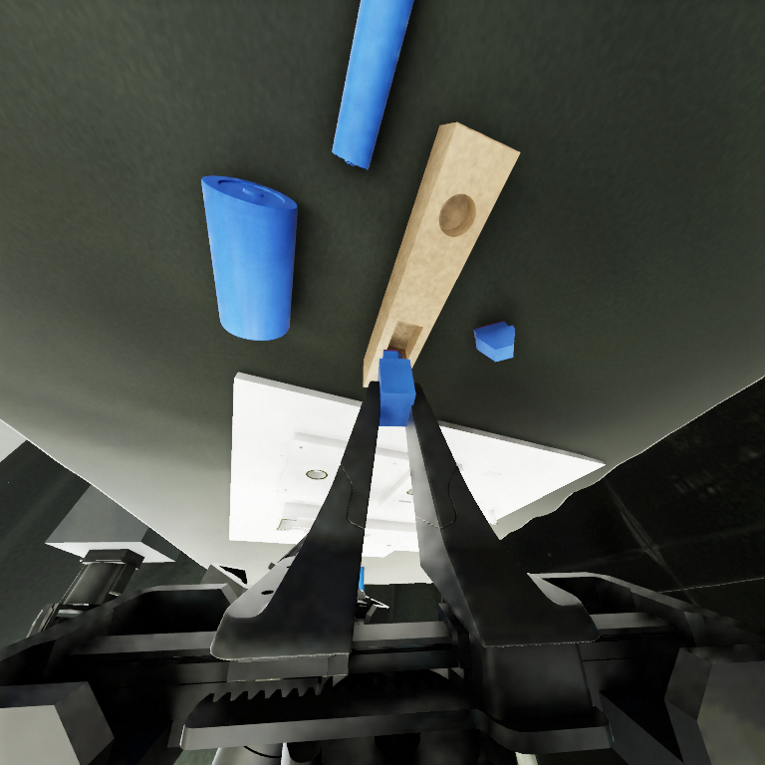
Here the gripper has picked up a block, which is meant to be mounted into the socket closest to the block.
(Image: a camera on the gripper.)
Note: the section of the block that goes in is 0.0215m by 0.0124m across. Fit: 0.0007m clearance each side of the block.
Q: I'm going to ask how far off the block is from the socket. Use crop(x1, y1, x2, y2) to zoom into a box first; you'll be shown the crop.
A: crop(290, 270, 450, 430)
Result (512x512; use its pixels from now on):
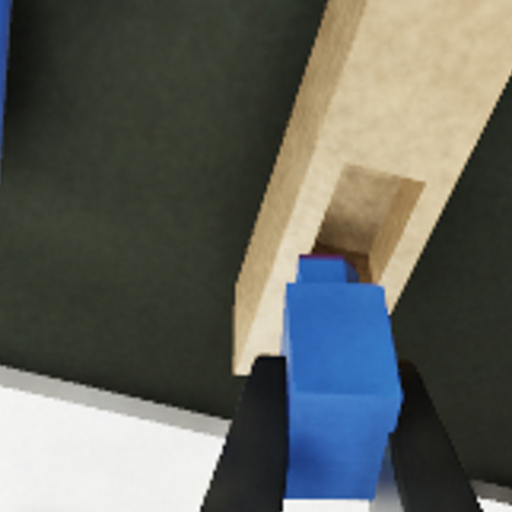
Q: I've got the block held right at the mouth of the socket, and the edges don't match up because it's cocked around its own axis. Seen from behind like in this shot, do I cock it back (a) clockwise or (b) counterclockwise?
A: a
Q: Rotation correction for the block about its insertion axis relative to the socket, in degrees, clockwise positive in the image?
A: +13
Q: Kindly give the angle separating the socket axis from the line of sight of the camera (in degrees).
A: 35
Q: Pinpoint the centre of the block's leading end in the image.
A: (321,300)
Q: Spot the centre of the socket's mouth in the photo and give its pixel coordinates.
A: (361,231)
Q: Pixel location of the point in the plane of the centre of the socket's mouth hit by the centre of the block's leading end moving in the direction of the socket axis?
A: (312,213)
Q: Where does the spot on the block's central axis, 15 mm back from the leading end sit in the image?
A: (329,378)
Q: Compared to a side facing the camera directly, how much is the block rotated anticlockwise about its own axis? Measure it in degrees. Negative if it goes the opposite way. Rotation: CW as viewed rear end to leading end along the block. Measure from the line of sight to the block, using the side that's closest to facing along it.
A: -9
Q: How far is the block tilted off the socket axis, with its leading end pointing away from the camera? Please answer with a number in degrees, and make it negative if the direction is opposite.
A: -3
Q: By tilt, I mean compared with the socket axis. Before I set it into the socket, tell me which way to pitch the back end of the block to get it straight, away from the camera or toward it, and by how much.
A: Toward the camera by 3°
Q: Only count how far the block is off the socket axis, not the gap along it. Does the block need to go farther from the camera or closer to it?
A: Farther from the camera, by 5 mm.
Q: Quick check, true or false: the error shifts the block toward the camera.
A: True
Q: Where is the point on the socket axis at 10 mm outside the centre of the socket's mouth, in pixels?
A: (367,267)
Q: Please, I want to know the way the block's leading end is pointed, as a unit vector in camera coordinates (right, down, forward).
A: [-0.04, -0.73, 0.68]
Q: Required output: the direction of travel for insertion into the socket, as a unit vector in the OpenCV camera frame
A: [-0.04, -0.69, 0.72]
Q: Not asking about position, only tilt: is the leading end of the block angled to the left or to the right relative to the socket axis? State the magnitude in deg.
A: 1 degree right
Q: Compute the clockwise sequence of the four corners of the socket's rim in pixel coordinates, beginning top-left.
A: (344,161), (426,182), (375,291), (300,275)
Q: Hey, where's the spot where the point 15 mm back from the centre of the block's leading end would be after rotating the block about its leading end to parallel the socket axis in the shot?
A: (329,374)
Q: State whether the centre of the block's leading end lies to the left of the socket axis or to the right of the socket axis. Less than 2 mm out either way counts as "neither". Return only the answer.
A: Left
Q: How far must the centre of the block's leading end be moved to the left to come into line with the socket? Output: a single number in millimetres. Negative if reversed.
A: -7
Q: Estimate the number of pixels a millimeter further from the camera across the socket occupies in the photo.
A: 5.0
